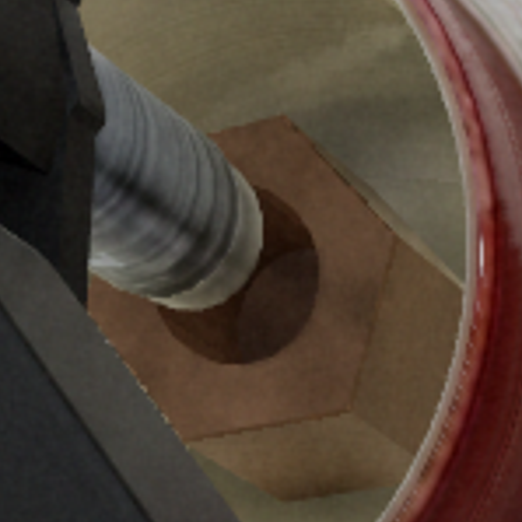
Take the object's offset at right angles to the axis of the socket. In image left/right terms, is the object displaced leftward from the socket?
No

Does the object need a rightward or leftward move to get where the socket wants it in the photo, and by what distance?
Leftward, 5.4 mm

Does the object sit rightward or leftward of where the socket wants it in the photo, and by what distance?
Rightward, 5.4 mm

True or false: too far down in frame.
True

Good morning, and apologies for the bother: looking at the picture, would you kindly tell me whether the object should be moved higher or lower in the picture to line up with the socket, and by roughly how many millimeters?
Higher, by 4.8 mm

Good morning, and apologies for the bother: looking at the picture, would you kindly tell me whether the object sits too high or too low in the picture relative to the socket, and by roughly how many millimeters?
Too low, by 4.8 mm

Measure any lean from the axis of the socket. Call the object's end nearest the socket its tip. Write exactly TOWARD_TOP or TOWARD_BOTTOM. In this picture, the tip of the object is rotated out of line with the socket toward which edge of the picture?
TOWARD_TOP
